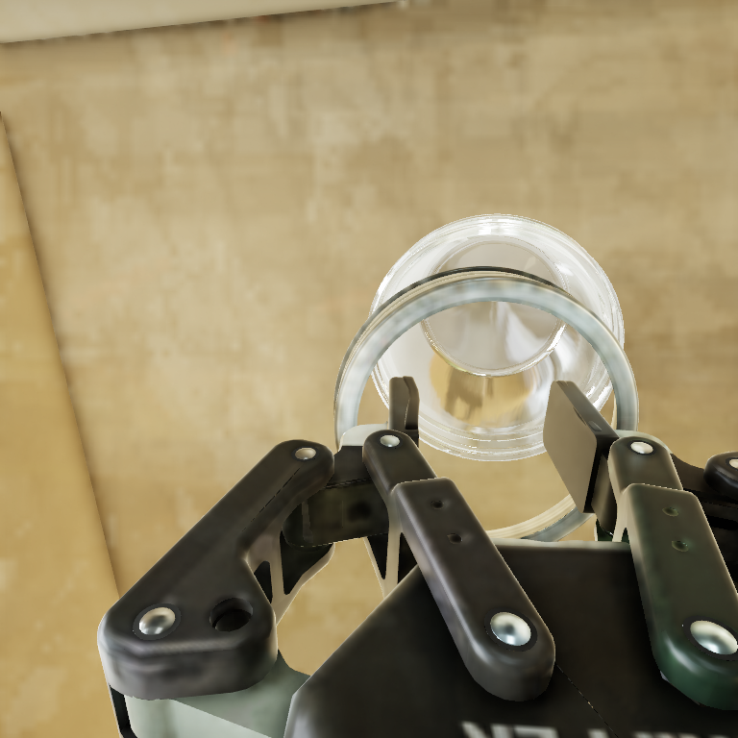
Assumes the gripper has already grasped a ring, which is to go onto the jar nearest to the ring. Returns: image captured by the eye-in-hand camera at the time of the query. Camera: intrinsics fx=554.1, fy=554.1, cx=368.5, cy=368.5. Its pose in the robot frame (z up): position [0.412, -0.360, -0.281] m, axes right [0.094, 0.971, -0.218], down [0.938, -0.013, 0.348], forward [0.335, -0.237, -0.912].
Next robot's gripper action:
Swing the ring's back end 12° left and 6° farther from the camera, pivoting on its leading end. Move the ring 2.6 mm right and 12.6 mm closer to the camera. Then push it straight on.
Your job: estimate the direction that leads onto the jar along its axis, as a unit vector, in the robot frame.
[0.00, 0.00, -1.00]
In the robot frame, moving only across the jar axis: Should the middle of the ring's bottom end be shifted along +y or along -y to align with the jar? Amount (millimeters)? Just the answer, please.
3.9 mm +y
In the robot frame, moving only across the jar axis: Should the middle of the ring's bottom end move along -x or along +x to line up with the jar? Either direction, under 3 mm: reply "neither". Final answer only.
-x
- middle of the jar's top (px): (489, 352)
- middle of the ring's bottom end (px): (475, 409)
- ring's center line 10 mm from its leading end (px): (481, 421)
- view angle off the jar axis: 19°
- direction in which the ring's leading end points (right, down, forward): [0.02, -0.27, 0.96]
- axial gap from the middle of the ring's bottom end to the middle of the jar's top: 18.7 mm
